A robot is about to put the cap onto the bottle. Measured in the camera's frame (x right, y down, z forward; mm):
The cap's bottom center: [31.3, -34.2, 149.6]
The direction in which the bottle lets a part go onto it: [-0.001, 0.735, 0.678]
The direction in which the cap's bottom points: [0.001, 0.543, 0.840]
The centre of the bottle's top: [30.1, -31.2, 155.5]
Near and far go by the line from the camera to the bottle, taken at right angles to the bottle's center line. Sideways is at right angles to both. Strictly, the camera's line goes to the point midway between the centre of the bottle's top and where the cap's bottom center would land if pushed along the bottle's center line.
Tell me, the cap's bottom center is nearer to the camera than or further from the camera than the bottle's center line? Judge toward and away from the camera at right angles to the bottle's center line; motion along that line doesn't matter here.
Nearer
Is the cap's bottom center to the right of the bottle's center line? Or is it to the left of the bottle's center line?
Right
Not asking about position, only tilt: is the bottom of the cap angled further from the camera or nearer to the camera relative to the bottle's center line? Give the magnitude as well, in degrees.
14° further
